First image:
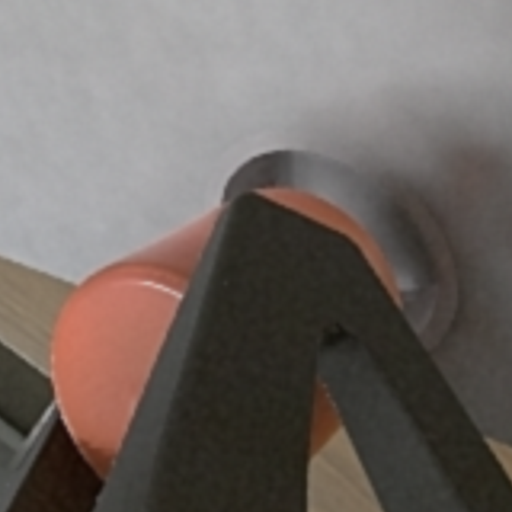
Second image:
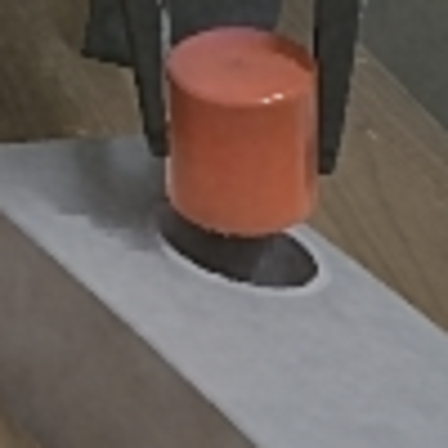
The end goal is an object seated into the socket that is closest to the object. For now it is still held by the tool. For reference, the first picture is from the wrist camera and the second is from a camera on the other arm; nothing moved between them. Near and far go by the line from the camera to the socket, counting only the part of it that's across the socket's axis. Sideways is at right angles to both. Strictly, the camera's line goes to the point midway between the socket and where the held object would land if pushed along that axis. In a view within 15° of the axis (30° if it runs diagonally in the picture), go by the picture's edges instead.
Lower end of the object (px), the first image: (292, 301)
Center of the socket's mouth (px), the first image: (323, 256)
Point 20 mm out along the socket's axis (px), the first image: (236, 363)
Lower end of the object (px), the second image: (242, 191)
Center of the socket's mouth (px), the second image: (238, 245)
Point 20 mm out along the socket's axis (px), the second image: (265, 141)
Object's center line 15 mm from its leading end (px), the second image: (242, 116)
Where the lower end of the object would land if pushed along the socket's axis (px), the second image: (229, 241)
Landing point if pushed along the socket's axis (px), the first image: (332, 251)
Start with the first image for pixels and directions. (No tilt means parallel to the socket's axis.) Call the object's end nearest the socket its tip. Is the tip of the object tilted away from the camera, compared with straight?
Yes
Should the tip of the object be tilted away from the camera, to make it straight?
No
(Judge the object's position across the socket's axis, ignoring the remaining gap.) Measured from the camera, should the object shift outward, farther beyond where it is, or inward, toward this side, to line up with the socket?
Outward
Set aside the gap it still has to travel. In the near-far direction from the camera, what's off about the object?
It's too near the camera.
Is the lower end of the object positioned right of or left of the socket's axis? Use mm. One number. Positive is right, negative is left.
0.6
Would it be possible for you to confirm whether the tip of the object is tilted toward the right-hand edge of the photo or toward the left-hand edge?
It is tilted toward the right-hand edge.
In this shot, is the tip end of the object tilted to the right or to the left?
It's tilted to the right.
